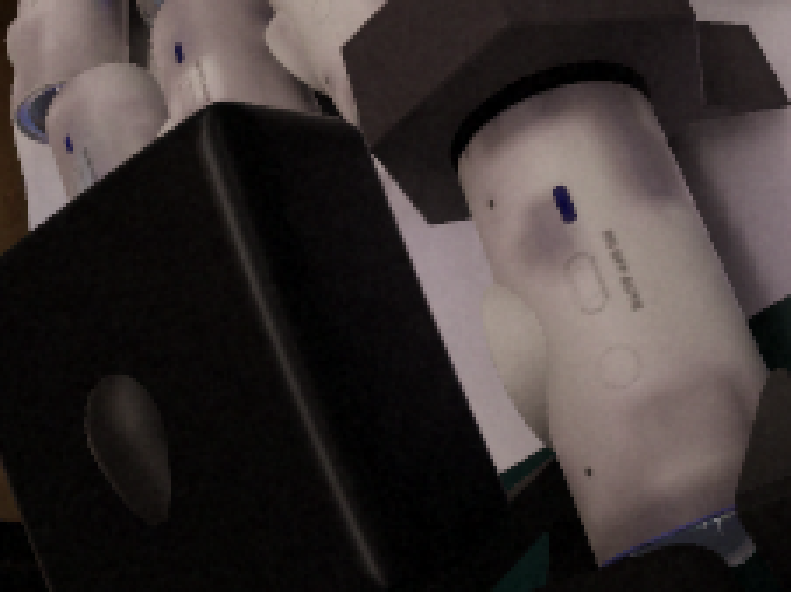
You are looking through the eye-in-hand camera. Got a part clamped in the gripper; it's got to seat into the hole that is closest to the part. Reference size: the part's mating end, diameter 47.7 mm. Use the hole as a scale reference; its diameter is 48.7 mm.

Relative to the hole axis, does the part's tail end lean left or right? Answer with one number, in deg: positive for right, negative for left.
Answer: -1
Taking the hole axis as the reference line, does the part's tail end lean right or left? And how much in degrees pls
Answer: left, 1°
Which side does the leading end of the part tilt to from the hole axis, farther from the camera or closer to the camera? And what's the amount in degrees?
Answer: closer, 1°
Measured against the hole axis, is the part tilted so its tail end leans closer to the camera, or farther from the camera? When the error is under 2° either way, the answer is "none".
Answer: none
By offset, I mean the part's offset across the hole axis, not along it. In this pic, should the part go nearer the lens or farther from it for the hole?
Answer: Nearer
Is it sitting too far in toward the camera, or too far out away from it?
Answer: Too far out away from it
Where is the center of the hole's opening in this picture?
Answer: [551, 128]
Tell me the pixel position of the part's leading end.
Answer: [554, 140]
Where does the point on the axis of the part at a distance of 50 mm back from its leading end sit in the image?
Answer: [630, 331]
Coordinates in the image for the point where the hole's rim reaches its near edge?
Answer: [529, 74]
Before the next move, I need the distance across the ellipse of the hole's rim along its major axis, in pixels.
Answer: 212 px
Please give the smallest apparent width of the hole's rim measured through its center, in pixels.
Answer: 106 px
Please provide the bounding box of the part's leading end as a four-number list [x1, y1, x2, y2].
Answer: [457, 78, 649, 195]
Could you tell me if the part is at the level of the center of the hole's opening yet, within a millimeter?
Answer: yes
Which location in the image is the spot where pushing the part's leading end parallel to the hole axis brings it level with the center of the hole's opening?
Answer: [553, 137]
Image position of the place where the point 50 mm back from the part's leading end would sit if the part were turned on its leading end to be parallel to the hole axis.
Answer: [632, 329]
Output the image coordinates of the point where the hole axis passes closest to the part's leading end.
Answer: [552, 131]
